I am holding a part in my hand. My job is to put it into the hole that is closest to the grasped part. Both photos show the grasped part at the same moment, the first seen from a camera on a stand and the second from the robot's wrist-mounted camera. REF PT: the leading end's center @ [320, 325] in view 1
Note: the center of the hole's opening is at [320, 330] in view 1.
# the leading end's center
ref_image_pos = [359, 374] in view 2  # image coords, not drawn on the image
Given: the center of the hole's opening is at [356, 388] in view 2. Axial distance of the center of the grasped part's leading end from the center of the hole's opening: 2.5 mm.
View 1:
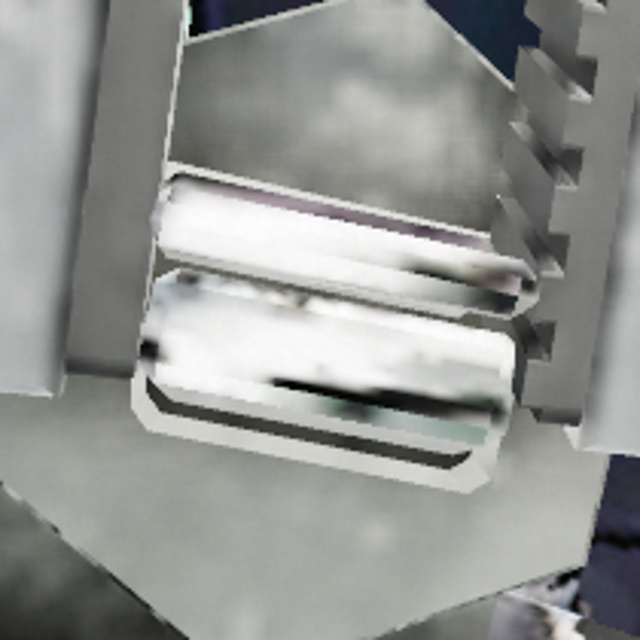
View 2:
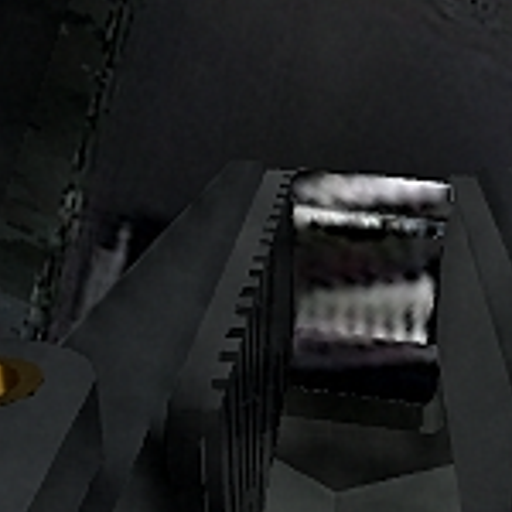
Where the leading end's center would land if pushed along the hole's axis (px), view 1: [319, 323]
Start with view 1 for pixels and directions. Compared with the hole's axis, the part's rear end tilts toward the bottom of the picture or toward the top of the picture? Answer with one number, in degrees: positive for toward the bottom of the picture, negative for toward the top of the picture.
-6
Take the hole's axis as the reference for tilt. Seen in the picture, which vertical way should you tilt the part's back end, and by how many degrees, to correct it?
Down, 6°
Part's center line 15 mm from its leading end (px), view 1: [325, 303]
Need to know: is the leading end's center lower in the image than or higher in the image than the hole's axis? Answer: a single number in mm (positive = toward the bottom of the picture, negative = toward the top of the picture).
-0.4
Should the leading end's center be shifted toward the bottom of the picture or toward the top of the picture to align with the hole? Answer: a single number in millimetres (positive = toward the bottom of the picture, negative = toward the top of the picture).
0.4
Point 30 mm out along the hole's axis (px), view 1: [333, 350]
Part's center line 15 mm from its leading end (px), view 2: [369, 276]
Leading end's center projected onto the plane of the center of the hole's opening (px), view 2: [357, 390]
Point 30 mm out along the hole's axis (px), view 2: [374, 163]
